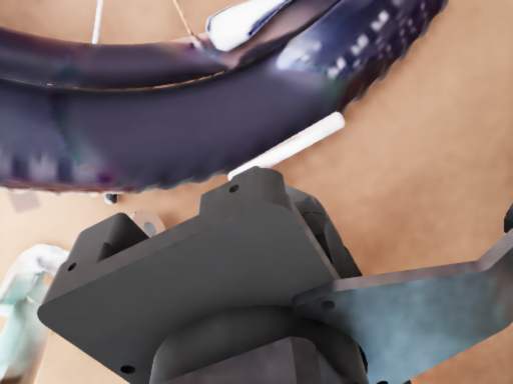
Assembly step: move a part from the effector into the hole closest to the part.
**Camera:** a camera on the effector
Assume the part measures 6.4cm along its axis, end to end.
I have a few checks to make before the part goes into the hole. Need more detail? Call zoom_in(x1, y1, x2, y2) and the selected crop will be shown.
zoom_in(100, 90, 300, 290)
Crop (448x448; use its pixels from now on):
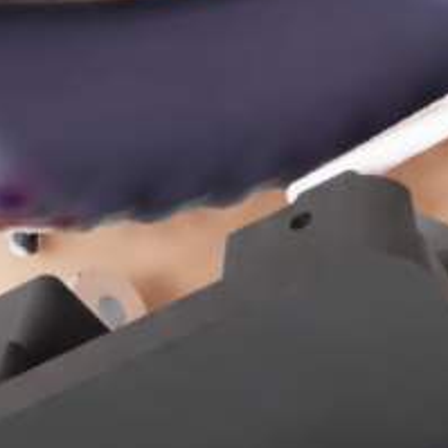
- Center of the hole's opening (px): (112,311)
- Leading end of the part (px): (295,201)
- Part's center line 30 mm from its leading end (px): (401,142)
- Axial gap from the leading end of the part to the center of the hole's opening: 65.7 mm
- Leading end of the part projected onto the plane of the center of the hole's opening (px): (105,315)
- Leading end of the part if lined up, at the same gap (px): (300,198)
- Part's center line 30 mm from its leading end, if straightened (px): (401,137)
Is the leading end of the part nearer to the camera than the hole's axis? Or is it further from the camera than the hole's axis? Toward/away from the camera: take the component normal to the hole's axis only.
Nearer
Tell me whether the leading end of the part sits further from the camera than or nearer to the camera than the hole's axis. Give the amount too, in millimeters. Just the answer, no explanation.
Nearer, 3.0 mm
